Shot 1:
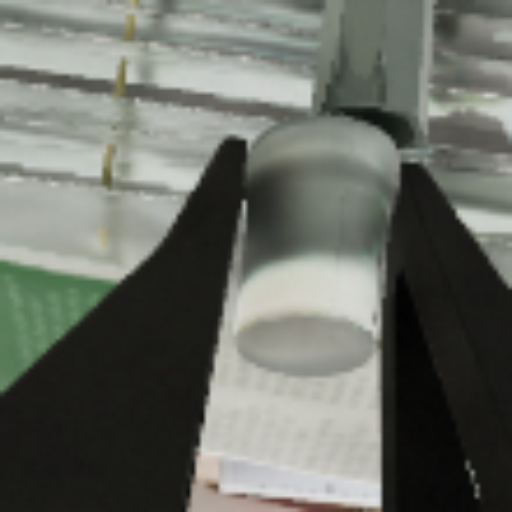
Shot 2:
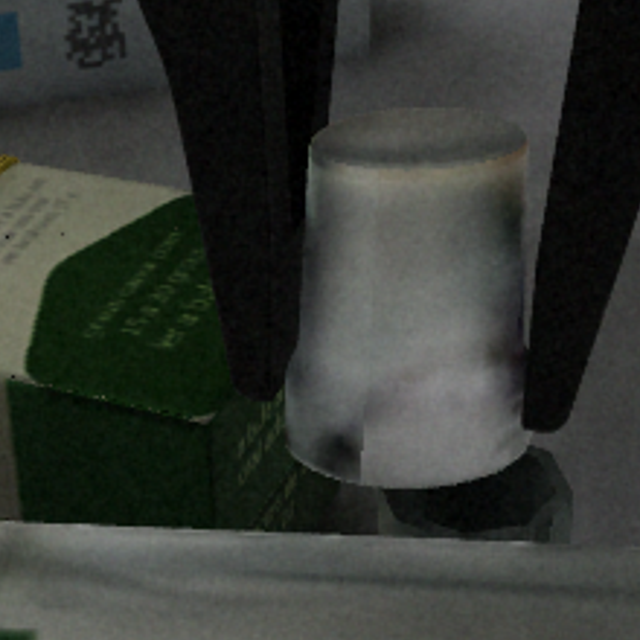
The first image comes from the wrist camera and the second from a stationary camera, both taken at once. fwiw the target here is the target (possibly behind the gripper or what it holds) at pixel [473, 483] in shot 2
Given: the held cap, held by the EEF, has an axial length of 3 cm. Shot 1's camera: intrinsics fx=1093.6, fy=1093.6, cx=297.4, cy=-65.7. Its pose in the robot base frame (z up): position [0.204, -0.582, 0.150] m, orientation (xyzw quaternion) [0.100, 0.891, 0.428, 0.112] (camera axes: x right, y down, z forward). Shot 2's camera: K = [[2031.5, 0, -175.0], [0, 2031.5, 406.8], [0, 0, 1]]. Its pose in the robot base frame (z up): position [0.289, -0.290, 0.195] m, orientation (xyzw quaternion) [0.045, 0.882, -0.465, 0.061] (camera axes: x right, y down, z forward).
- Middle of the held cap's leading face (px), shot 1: x=323, y=156
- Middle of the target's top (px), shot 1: x=367, y=130
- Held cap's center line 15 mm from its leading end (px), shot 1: x=314, y=246
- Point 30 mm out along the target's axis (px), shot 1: x=350, y=335
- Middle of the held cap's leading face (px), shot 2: x=406, y=441
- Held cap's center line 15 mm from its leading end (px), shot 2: x=412, y=291
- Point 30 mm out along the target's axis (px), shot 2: x=484, y=204
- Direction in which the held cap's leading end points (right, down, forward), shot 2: [0.08, 0.90, 0.42]
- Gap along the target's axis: 5 mm
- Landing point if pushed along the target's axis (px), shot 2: x=405, y=482
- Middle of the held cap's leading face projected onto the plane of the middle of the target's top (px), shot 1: x=326, y=126
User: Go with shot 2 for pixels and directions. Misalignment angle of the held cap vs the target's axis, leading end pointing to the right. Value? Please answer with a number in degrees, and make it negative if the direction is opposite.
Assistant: -1
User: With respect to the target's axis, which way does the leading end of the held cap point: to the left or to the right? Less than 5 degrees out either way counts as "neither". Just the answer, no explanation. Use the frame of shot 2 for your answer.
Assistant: neither
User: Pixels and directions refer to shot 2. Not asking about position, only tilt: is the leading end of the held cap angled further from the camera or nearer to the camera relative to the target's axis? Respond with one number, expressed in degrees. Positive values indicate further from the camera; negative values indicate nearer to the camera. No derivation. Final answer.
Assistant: -10
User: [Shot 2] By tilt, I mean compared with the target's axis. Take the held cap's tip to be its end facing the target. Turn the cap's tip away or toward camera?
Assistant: away
